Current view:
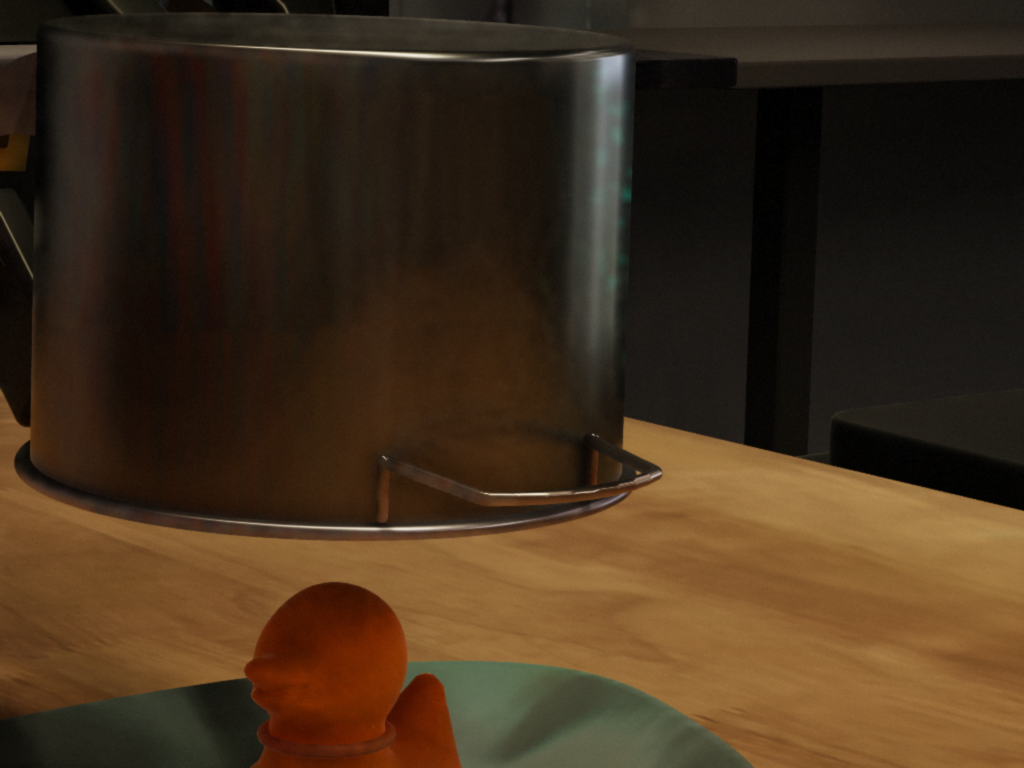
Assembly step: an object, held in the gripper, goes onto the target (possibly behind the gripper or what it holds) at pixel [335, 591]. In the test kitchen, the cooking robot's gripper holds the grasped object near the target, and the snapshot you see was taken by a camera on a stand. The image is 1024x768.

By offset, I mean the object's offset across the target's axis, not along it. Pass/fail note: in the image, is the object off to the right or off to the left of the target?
Off to the left
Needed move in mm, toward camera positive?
2 mm
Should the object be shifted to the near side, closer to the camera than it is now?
Yes
